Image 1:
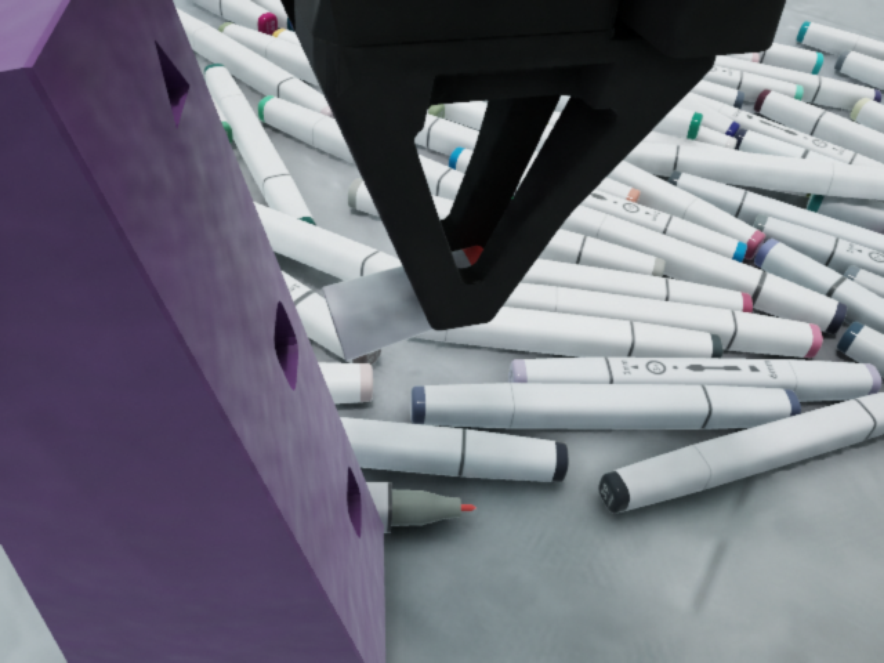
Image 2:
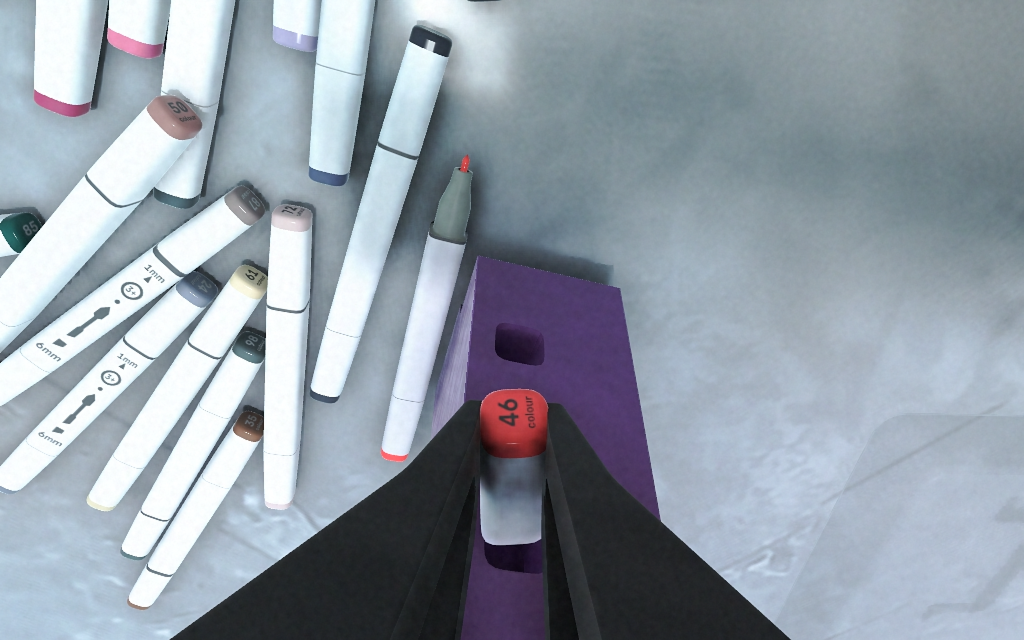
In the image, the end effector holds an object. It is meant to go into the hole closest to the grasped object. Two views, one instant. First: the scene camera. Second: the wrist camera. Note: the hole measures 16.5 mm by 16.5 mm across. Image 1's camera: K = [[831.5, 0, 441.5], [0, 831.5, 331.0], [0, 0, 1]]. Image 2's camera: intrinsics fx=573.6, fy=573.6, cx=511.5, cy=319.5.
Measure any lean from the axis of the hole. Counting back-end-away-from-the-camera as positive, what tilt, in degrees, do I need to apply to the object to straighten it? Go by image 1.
-12 degrees
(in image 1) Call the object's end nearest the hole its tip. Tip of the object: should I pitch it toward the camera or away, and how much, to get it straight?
Away, 12°
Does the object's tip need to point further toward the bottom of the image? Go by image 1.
No
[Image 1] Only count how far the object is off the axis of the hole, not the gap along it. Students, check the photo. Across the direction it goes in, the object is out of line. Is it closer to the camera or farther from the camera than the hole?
Farther
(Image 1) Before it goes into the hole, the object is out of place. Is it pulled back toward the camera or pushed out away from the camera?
Pushed out
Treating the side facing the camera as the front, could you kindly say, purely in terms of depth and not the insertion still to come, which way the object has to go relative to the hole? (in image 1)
Toward the front
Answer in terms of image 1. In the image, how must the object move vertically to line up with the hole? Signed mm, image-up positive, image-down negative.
-3.0 mm
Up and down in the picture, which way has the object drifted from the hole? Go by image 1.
Up
